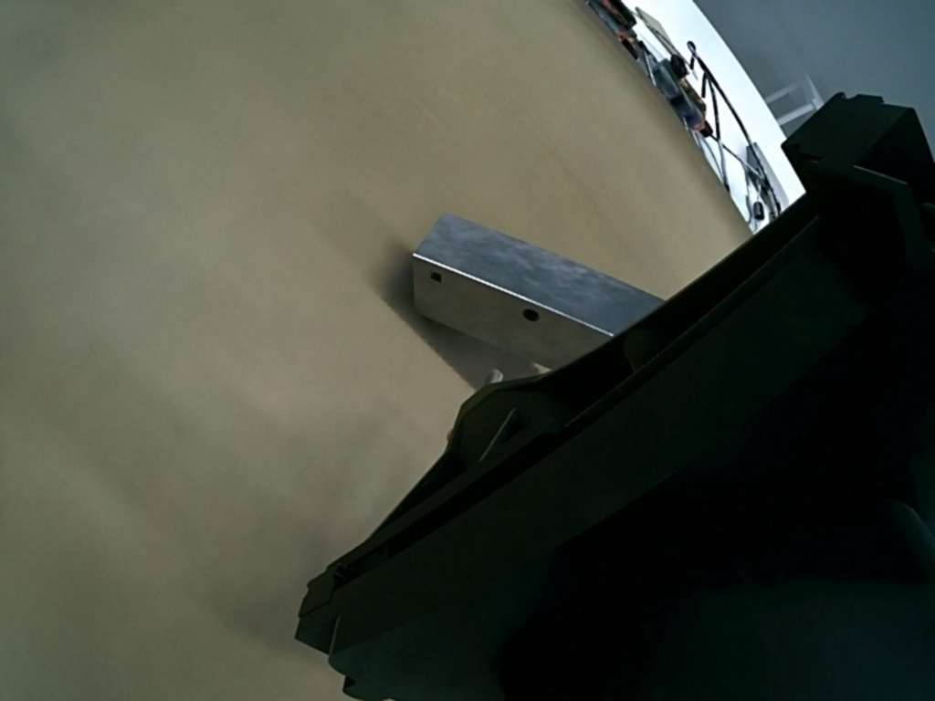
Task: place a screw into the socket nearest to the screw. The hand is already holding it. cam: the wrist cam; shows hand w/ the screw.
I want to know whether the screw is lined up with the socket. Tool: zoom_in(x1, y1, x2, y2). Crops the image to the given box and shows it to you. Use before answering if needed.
zoom_in(450, 240, 610, 400)
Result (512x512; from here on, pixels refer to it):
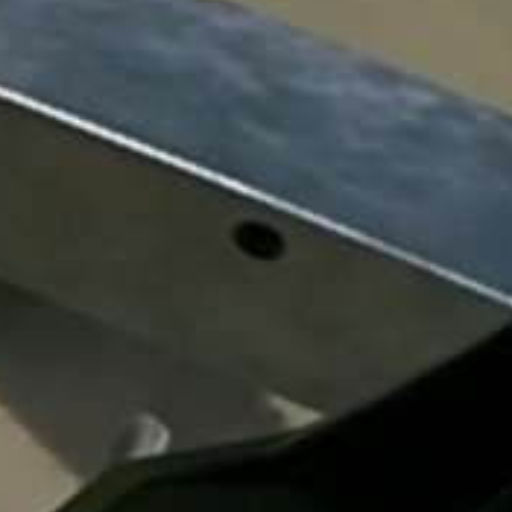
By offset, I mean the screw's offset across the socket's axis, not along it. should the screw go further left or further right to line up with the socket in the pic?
further right
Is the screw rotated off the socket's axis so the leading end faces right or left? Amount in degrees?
Right, 1.2°
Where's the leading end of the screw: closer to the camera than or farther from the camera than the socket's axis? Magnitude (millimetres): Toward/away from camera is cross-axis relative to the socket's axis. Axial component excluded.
Closer, 5.9 mm
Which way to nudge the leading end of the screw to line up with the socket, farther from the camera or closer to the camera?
Farther
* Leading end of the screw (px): (149, 426)
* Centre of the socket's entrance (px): (259, 241)
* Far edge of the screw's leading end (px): (144, 438)
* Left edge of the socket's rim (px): (232, 228)
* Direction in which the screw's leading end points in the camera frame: [0.43, -0.75, 0.50]
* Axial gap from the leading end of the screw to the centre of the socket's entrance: 31.8 mm
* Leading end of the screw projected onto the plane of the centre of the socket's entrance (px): (255, 205)
